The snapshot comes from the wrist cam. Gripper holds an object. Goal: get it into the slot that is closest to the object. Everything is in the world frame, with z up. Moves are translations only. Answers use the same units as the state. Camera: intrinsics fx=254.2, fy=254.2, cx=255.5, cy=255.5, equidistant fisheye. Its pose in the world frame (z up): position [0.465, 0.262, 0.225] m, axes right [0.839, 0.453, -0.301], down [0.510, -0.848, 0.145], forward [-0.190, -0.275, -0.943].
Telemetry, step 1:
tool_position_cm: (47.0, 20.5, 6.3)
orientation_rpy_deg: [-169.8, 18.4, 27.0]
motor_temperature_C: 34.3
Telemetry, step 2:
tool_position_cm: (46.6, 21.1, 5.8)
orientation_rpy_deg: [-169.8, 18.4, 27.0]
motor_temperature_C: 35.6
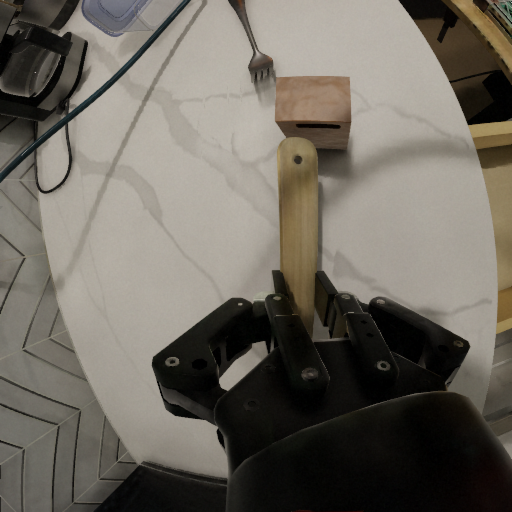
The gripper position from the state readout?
(46.6, 21.1, 5.8)
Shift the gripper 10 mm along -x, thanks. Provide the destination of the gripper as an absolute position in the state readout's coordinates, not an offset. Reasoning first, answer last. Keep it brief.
Now at (46.6, 21.1, 5.8)
Move by (-1.0, 0.0, 0.0)
x: 46.6 - 1.0 = 45.6
y: 21.1 + 0.0 = 21.1
z: 5.8 + 0.0 = 5.8
=> (45.6, 21.1, 5.8)
